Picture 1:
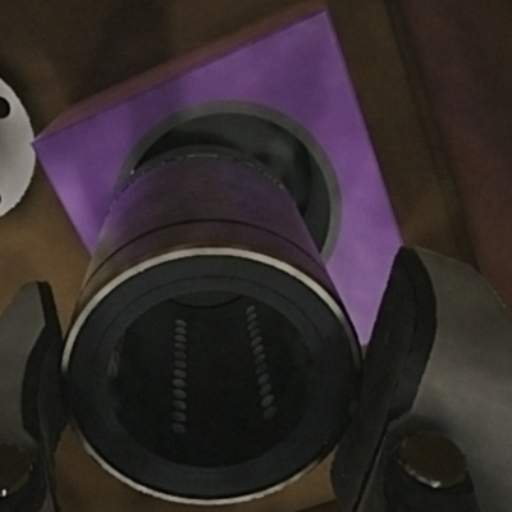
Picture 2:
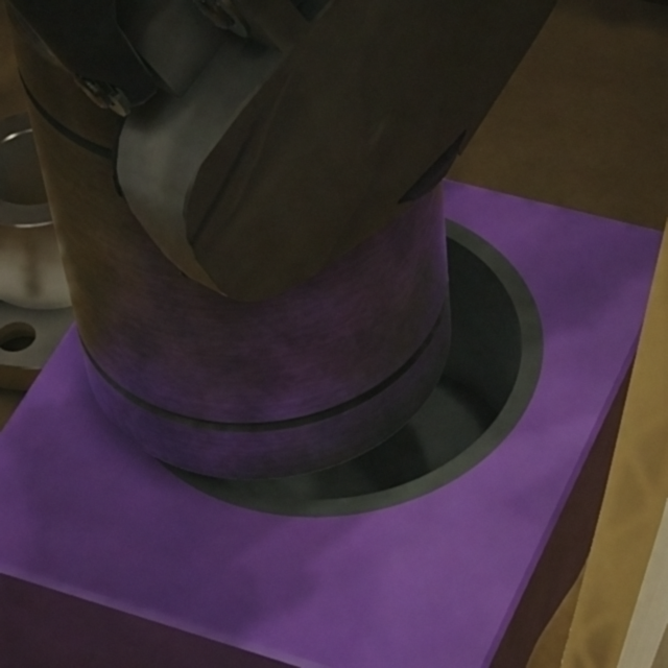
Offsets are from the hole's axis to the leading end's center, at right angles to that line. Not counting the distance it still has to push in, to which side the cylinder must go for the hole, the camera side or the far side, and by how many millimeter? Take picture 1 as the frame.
To the camera side, 5 mm.
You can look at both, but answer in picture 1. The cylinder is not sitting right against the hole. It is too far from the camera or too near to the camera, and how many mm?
Too far from the camera, by 5 mm.
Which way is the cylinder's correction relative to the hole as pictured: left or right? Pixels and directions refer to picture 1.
Right
